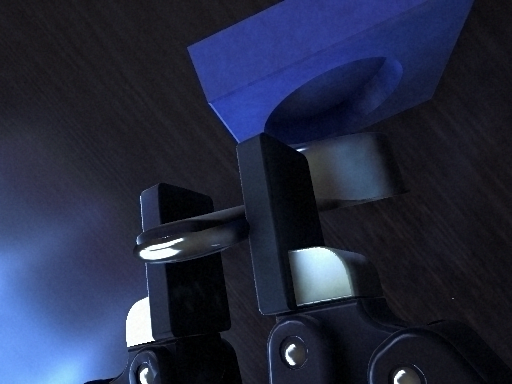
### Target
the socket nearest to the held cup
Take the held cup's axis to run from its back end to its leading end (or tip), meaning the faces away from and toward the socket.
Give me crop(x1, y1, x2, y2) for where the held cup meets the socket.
crop(170, 30, 440, 300)
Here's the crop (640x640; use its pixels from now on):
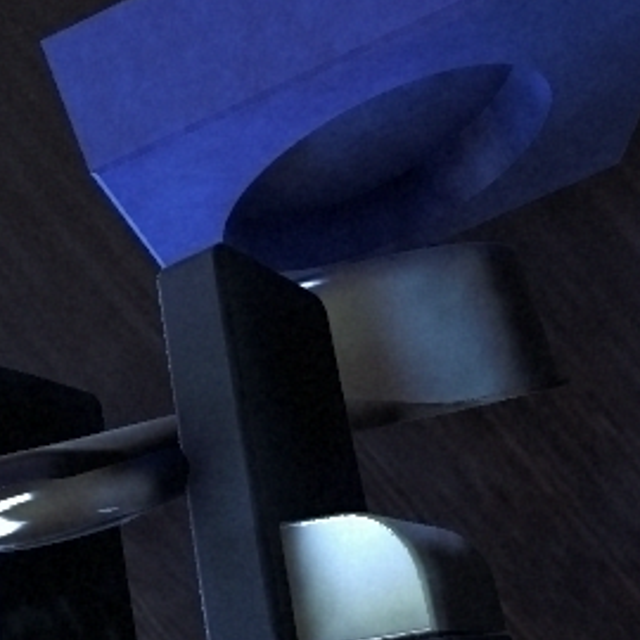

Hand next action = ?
Tilt the held cup's back end 12° to the right and 10° nearer to the camera, pivoting on its leading end. Shift the held cup 10.9 mm to the right and 13.1 mm nearer to the camera. Then slide it straight in.

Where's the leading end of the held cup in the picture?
(358, 283)

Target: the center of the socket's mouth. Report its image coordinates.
(384, 181)

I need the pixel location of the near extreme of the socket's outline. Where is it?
(356, 105)

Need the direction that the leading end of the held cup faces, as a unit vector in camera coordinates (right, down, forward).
[-0.21, -0.98, 0.07]

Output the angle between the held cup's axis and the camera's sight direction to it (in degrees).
82

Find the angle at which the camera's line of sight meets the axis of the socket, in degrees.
67

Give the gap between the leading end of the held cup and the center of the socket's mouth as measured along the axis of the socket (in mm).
9.3

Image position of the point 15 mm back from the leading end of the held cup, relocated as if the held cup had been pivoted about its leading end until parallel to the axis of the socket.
(393, 360)

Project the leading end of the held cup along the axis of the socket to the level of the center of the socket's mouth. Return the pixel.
(337, 237)
